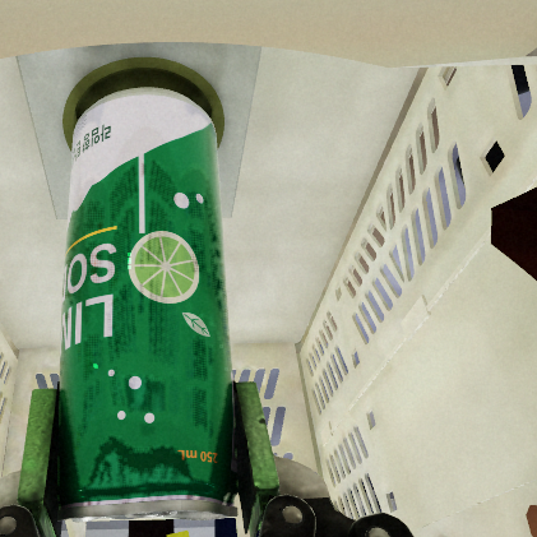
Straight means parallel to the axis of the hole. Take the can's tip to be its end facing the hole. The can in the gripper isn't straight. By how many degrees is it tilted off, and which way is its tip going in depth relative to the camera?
10°, tip toward the camera
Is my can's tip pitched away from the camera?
No.
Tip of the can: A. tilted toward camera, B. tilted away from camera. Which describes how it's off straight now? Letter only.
A
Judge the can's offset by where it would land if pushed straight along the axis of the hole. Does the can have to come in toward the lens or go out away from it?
out
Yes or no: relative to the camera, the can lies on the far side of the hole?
No
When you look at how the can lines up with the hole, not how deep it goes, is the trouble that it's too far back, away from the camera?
No
